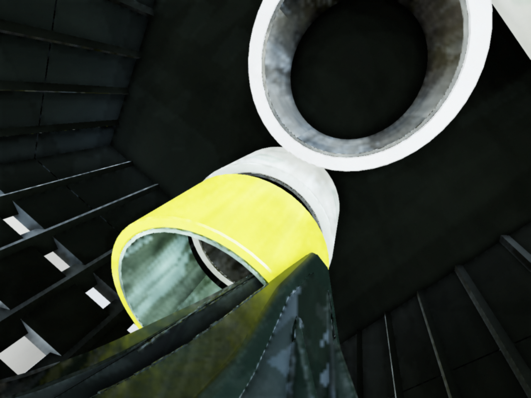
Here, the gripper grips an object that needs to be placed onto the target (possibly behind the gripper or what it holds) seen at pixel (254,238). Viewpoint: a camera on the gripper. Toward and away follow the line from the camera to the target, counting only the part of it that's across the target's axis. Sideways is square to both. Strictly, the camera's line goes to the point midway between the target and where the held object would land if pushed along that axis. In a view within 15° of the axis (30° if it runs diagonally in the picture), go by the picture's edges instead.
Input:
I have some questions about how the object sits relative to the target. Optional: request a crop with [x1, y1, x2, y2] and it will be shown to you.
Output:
[150, 130, 390, 370]
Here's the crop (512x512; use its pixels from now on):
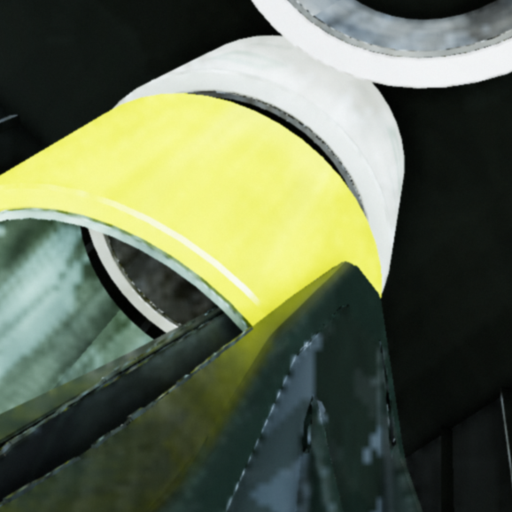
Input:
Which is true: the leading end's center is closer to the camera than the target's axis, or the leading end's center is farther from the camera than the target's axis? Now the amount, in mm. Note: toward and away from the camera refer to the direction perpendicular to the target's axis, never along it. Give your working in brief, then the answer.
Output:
Leading end at [205, 258], target at [221, 231]
Gap along the axis ≈ 12.5 mm
Pushed straight on, it lands at [222, 234]
Its miss has a component of 1.6 px farther from the camera
Scale that way ≈ 2.95 px/mm
Offset = 1.6 / 2.95 = 0.5 mm
Answer: farther, 0.5 mm
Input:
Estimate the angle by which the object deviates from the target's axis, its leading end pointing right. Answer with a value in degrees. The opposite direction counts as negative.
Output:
0
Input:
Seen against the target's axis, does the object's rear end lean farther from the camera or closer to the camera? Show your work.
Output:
If it were straight, the object would be seen about 40° from end-on
It's seen about 44° from end-on
Its rear end leans 44 - 40 = 4° farther from the camera, so its leading end points closer to the camera
Answer: farther
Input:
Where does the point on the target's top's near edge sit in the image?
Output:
[314, 106]
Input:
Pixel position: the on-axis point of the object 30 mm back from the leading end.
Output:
[144, 341]
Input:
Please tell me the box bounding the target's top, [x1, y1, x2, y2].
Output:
[81, 70, 389, 366]
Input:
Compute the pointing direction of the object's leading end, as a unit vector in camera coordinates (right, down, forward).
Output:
[0.36, -0.40, 0.85]
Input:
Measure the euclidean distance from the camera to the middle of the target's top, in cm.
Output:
14.9 cm
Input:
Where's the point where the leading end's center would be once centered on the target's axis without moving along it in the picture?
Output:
[204, 255]
